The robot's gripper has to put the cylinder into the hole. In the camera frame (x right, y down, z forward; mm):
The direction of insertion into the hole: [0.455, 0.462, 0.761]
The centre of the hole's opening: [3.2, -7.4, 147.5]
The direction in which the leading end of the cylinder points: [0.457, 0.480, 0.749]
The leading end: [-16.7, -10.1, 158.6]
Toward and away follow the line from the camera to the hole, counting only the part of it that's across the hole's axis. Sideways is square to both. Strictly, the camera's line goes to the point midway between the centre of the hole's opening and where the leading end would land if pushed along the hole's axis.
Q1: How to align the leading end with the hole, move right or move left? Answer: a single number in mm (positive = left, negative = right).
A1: -12.5
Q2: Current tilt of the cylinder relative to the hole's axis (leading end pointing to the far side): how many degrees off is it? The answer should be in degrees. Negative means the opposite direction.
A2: -1
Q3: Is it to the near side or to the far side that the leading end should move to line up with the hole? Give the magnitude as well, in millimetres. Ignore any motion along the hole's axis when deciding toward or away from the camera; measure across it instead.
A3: Near side, 19.2 mm
